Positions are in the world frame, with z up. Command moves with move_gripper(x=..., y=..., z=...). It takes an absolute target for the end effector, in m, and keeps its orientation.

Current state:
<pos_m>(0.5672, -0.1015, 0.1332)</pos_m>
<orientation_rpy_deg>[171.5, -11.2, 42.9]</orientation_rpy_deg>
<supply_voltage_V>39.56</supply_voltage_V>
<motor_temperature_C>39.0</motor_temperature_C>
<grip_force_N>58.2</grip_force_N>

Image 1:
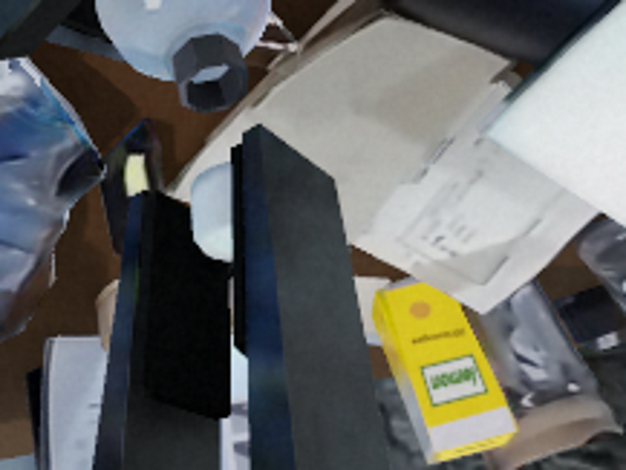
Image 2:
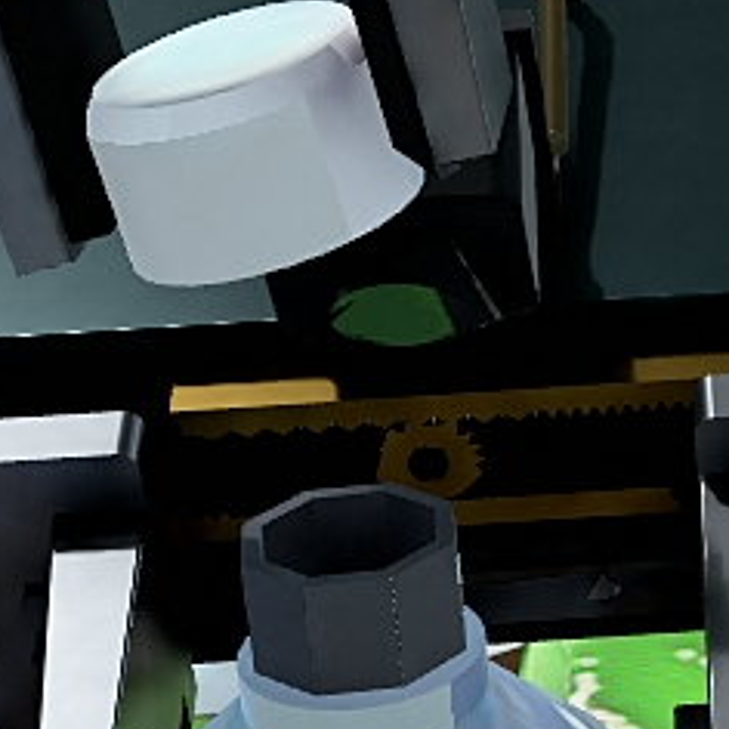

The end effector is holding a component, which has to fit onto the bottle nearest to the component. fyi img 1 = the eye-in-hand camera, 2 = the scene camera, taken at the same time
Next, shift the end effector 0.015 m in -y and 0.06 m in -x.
move_gripper(x=0.5072, y=-0.1165, z=0.1332)
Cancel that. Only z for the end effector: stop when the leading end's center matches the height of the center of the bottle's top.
move_gripper(x=0.5672, y=-0.1015, z=0.1065)
